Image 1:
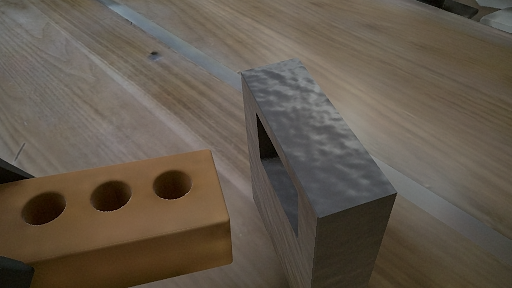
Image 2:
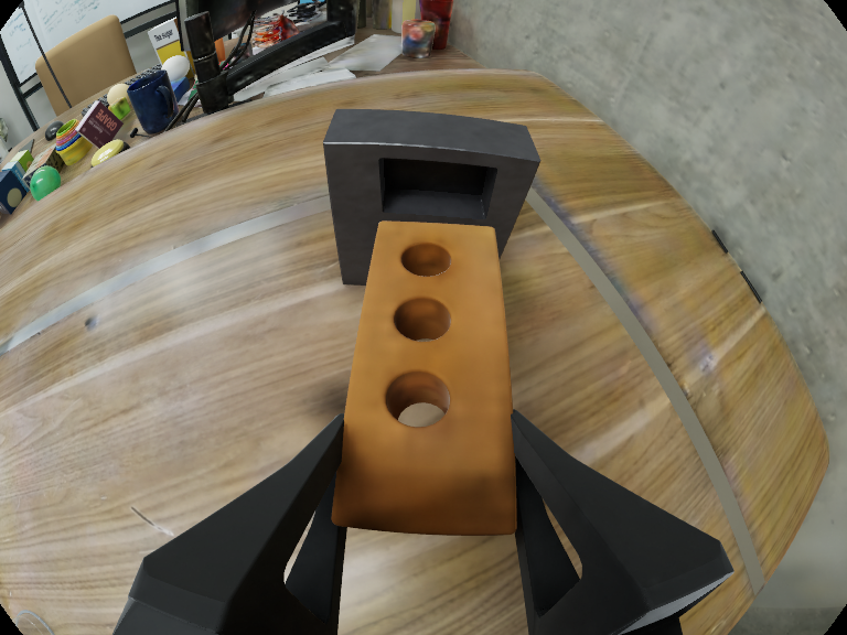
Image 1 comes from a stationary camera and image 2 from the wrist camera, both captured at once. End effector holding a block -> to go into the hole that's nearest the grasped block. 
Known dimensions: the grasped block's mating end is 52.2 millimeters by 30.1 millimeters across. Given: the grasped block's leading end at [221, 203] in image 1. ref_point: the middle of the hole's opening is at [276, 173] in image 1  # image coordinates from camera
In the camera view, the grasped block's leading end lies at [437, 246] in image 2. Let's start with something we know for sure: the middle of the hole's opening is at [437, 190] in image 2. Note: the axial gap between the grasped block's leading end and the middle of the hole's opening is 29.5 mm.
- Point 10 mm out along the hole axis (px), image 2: [437, 203]
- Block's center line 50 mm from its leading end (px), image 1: [117, 223]
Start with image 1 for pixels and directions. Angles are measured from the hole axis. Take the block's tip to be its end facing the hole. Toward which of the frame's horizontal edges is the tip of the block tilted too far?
Toward the bottom edge
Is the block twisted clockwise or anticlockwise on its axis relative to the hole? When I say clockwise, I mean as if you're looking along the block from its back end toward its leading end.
Anticlockwise
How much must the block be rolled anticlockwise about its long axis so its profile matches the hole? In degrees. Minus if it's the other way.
-5
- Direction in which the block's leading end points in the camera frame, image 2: [0.06, -0.82, 0.56]
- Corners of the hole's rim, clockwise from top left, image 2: [378, 157], [502, 168], [485, 220], [378, 212]
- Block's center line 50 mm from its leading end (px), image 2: [433, 341]
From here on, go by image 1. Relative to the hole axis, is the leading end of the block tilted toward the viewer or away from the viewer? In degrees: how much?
Away, 1 deg
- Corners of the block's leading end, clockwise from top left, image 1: [210, 147], [231, 223], [233, 263], [214, 187]
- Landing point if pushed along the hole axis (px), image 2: [436, 203]
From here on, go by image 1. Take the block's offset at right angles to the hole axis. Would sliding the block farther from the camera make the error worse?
Yes
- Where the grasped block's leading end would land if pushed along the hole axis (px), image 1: [277, 186]
